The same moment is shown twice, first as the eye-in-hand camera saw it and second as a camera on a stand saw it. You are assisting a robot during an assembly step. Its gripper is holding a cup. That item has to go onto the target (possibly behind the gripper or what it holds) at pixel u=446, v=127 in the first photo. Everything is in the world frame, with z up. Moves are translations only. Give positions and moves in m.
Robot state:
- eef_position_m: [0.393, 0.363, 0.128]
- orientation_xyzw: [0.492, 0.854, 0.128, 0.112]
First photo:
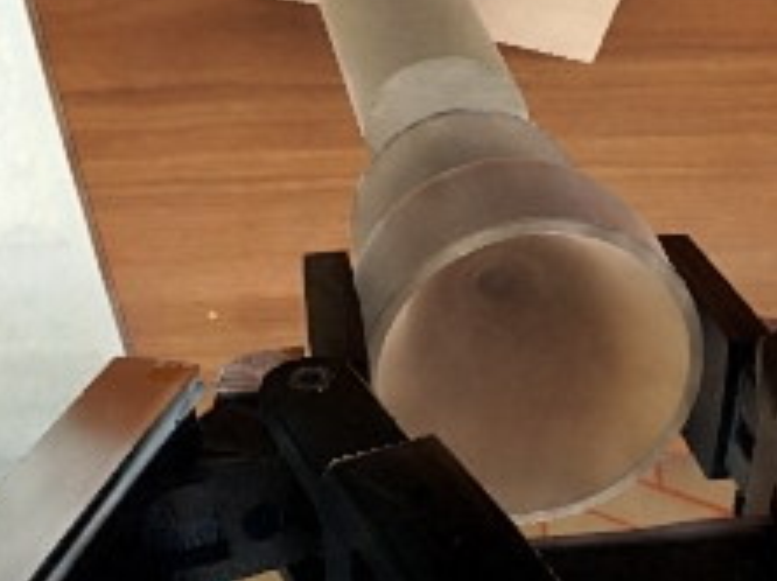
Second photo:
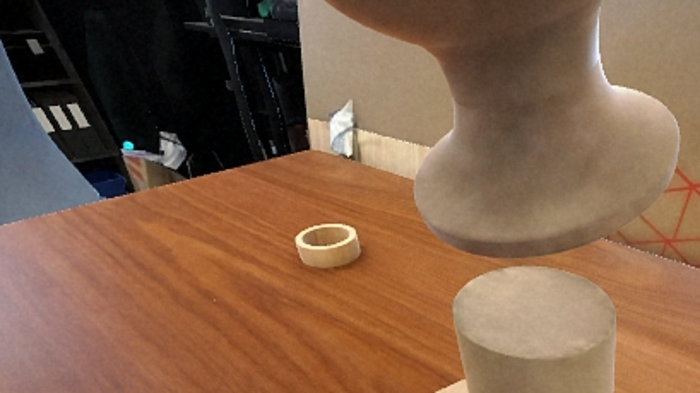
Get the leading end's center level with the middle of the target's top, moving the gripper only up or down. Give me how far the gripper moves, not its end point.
[0.000, 0.000, -0.022]
